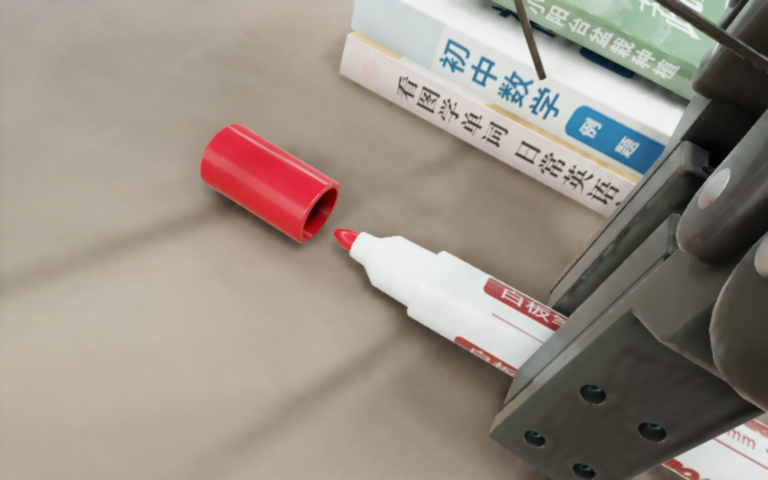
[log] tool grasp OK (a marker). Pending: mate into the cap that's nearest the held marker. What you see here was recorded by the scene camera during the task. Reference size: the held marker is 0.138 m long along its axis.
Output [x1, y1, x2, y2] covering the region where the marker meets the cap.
[250, 140, 460, 350]
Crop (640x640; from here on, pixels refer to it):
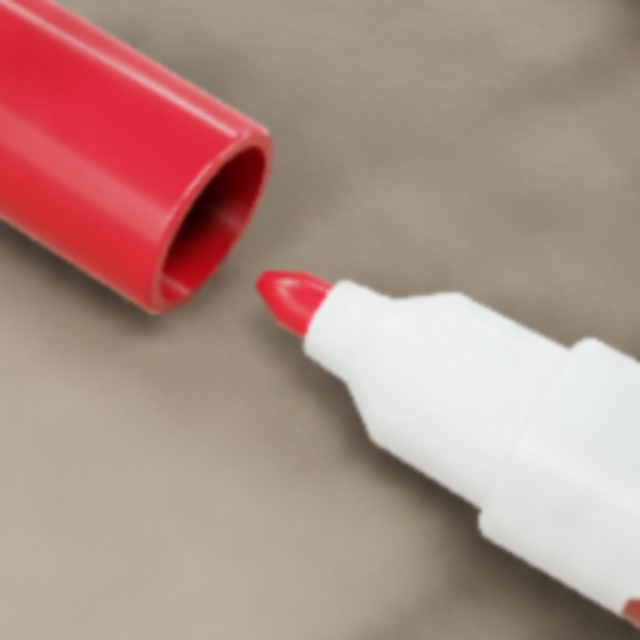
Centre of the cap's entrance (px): (213, 224)
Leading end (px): (261, 280)
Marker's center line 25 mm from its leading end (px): (543, 439)
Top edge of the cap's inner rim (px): (261, 148)
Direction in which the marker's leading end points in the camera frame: [-0.85, -0.47, 0.22]
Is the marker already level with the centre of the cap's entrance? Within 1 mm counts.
No
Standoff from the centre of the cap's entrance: 5.2 mm
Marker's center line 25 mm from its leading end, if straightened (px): (538, 452)
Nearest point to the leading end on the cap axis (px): (269, 258)
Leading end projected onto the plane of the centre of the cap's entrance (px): (206, 245)
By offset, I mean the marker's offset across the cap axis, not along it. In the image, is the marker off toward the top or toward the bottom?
Bottom
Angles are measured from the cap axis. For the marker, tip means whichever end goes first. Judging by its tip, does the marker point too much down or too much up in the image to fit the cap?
down
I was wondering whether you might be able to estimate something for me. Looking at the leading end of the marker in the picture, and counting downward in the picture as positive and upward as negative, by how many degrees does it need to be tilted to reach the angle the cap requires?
-2°
